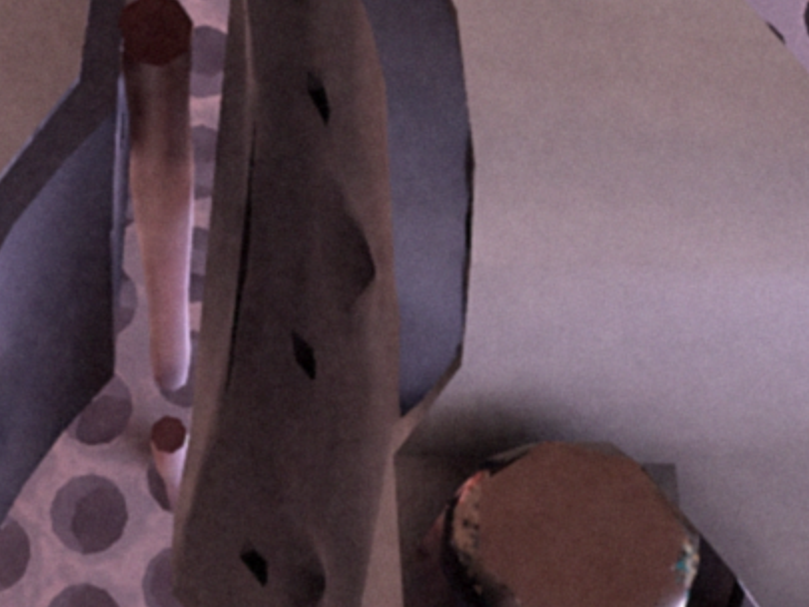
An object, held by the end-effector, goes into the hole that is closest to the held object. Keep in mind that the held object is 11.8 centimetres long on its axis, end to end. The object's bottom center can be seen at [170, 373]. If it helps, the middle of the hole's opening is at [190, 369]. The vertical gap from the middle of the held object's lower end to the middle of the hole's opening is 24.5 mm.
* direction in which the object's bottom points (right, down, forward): [0.02, 0.31, 0.95]

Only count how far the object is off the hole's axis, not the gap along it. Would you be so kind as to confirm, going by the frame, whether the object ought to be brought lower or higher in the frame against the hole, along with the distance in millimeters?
Higher, 2.4 mm

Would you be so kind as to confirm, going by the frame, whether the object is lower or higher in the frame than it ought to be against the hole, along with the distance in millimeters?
Lower, 2.4 mm

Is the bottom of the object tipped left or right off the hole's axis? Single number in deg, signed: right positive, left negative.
-0.5
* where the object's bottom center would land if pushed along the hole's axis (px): [174, 392]

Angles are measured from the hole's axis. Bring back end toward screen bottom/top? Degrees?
Toward screen bottom, 3.0°
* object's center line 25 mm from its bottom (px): [169, 333]
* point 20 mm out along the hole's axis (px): [188, 351]
